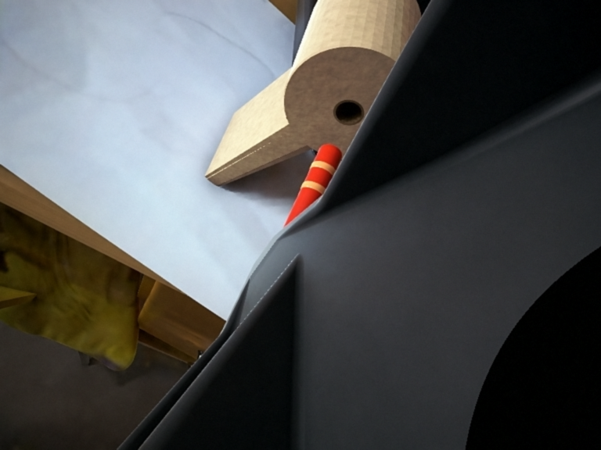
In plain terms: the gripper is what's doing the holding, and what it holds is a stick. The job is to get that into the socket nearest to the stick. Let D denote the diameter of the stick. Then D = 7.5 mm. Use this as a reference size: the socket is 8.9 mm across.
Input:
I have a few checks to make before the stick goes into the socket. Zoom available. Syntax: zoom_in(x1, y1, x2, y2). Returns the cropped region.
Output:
zoom_in(250, 10, 430, 190)
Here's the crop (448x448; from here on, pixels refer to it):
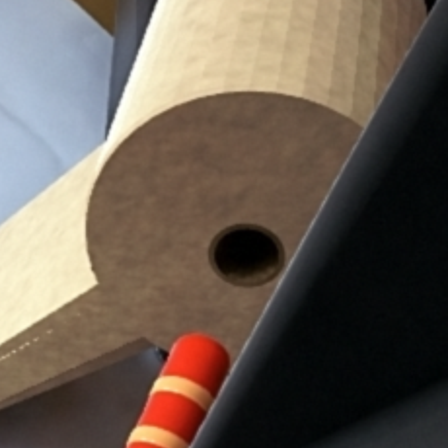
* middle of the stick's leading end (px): x=206, y=348
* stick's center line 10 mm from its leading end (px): x=175, y=417
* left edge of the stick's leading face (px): x=177, y=338
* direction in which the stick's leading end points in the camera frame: [0.39, -0.87, 0.30]
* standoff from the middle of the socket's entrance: 22.9 mm
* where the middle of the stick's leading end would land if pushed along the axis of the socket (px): x=231, y=225
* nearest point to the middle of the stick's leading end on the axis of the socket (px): x=223, y=378
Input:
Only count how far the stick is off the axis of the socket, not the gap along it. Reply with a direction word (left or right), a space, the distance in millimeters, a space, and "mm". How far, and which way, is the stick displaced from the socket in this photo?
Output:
left 2.8 mm
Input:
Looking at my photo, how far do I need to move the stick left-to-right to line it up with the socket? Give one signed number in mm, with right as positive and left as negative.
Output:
+2.8 mm
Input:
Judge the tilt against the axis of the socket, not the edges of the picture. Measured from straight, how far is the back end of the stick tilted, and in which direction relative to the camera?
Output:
12°, away from the camera
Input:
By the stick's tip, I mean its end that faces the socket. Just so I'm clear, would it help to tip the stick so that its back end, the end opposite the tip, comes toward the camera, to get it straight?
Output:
Yes
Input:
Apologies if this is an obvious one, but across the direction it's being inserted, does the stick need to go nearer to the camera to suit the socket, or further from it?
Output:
further
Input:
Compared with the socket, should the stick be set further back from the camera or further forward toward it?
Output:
Further back
